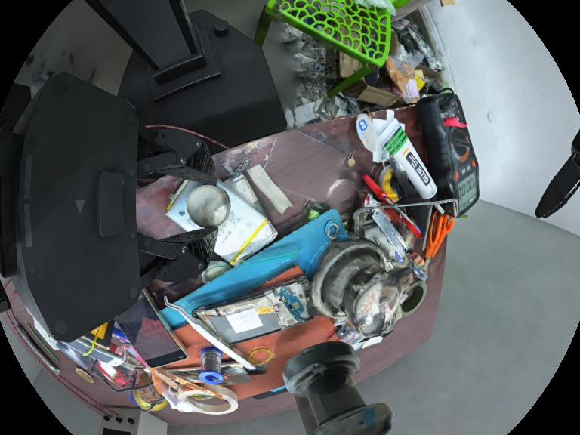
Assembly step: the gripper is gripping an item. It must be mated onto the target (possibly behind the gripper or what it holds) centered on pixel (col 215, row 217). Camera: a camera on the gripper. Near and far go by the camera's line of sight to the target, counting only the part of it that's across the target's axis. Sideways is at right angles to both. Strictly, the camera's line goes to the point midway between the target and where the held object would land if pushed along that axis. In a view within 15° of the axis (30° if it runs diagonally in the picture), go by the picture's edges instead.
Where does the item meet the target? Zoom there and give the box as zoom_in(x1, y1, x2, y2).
zoom_in(120, 90, 330, 300)
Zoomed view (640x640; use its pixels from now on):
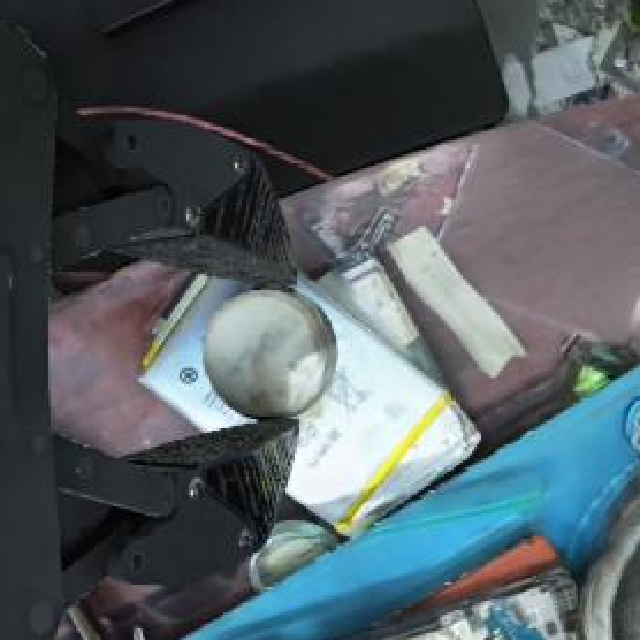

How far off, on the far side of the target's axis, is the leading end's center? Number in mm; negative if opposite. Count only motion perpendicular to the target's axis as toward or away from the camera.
-13

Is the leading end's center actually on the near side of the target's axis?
yes

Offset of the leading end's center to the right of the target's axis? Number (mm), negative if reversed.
-10

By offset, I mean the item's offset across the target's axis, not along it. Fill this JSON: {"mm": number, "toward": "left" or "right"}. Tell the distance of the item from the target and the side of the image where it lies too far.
{"mm": 10, "toward": "left"}

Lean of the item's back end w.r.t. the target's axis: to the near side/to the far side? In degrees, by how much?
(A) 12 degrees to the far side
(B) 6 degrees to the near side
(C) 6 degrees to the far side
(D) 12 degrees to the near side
D

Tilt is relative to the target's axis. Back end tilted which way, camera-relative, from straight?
Toward the camera.

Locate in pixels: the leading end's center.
(273, 353)

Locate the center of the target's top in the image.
(289, 387)

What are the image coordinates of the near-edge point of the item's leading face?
(302, 293)

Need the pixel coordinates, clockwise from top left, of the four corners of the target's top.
(247, 226), (450, 395), (335, 528), (135, 379)

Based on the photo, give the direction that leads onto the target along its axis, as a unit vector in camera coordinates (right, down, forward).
[-0.23, -0.28, 0.93]

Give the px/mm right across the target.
2.8

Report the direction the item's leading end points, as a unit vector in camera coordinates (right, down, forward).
[-0.25, -0.05, 0.97]

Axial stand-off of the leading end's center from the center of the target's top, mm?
Unclear at this size: about 0 to 20 mm. A closer look would help.

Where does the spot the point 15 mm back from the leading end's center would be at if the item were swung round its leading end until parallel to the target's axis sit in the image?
(266, 364)

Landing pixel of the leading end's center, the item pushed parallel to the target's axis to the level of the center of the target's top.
(278, 343)

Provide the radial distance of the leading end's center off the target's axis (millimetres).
16
